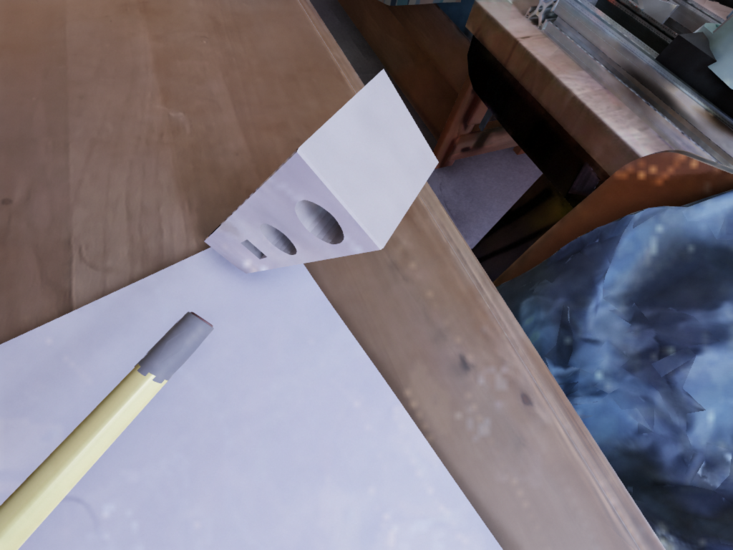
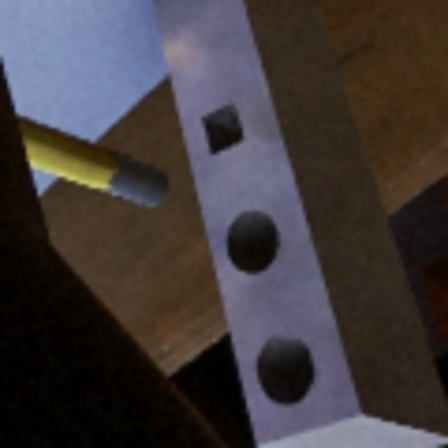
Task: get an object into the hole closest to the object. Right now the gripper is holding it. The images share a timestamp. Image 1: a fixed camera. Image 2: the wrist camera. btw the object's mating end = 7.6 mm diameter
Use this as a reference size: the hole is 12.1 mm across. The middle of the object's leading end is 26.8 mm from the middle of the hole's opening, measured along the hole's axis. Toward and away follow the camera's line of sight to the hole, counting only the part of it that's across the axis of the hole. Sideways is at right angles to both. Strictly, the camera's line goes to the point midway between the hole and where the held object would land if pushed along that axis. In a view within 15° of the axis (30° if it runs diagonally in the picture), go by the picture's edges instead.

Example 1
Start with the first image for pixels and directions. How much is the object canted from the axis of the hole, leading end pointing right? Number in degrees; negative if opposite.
1
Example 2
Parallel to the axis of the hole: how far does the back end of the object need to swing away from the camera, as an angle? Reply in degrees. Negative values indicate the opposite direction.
0
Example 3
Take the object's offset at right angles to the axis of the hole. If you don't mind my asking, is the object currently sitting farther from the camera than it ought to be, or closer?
farther
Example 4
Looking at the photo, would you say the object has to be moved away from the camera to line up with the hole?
No
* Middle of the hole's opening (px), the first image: (278, 240)
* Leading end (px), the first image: (202, 318)
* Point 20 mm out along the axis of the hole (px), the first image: (227, 297)
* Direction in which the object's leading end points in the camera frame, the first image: [0.50, -0.75, 0.44]
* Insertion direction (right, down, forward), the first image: [0.49, -0.76, 0.43]
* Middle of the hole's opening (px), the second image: (252, 241)
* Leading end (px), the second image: (155, 187)
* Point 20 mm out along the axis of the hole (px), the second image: (183, 218)
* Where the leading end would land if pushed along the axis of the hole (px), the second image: (247, 220)
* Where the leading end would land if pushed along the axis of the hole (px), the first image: (272, 241)
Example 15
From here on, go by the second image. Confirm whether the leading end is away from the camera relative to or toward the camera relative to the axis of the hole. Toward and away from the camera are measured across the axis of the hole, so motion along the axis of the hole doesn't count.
Away
